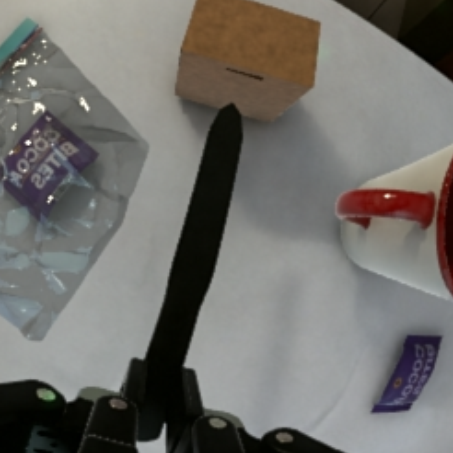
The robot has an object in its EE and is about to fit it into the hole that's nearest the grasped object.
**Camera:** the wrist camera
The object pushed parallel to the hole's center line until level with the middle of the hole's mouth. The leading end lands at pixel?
[241, 67]
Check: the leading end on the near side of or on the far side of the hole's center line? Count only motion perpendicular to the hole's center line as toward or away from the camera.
Near side
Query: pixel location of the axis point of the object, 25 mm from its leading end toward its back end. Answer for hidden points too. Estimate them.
[221, 153]
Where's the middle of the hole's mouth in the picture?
[244, 74]
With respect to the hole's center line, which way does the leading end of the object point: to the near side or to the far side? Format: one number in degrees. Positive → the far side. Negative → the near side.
8
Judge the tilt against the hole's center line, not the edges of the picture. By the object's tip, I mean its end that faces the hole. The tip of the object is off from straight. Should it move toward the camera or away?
toward
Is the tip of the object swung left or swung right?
It's swung left.
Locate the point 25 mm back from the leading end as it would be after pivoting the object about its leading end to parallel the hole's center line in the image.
[219, 154]
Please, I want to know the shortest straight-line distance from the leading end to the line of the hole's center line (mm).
7.2
